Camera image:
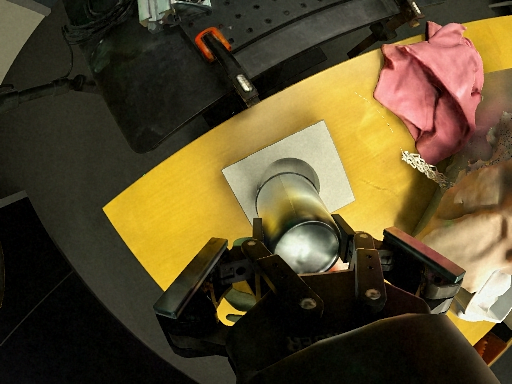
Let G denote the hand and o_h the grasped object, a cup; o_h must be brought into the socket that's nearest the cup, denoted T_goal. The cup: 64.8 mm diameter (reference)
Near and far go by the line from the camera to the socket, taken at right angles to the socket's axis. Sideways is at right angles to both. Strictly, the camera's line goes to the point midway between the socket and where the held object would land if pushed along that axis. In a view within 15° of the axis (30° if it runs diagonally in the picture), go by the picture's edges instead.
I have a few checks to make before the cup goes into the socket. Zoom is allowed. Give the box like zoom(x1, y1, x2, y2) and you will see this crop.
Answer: zoom(220, 120, 360, 260)
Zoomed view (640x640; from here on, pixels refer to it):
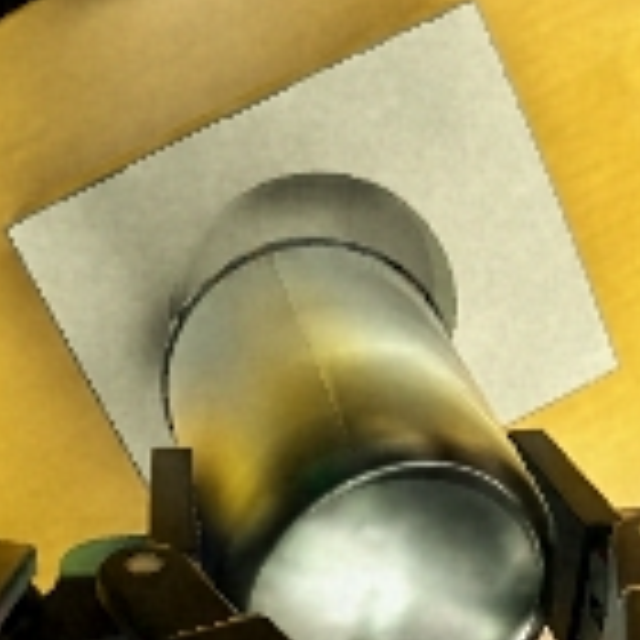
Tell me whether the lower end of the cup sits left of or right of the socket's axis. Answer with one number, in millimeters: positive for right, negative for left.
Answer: -8.0
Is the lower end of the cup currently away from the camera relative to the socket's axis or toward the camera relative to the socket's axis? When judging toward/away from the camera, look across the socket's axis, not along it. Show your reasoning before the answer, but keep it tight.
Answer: Leading end at [309, 381], socket at [315, 317]
Gap along the axis ≈ 23.6 mm
Pushed straight in, it lands at [295, 350]
Its miss has a component of 19.6 px away from the camera
Scale that way ≈ 3.97 px/mm
Offset = 19.6 / 3.97 = 4.9 mm
Final answer: away
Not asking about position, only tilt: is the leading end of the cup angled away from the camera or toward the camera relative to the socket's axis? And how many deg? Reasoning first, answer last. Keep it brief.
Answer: Leading end at [309, 381]
50 mm back along its center line: [348, 479]
If it were straight, that would be at [349, 472]
The difference has a component of 6.0 px away from the camera
At about 5.18 px/mm, that's 6.0 / 5.18 = 1.2 mm
Its rear end leans asin(1.2 / 50) = 1° that way, so its leading end points toward the camera
Final answer: toward, 1°
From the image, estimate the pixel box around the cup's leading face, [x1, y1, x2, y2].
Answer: [161, 237, 451, 512]
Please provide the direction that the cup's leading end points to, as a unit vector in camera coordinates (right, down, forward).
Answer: [0.00, -0.29, 0.96]
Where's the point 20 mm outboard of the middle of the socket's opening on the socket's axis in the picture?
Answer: [329, 340]
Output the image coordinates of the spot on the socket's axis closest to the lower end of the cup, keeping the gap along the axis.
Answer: [332, 345]
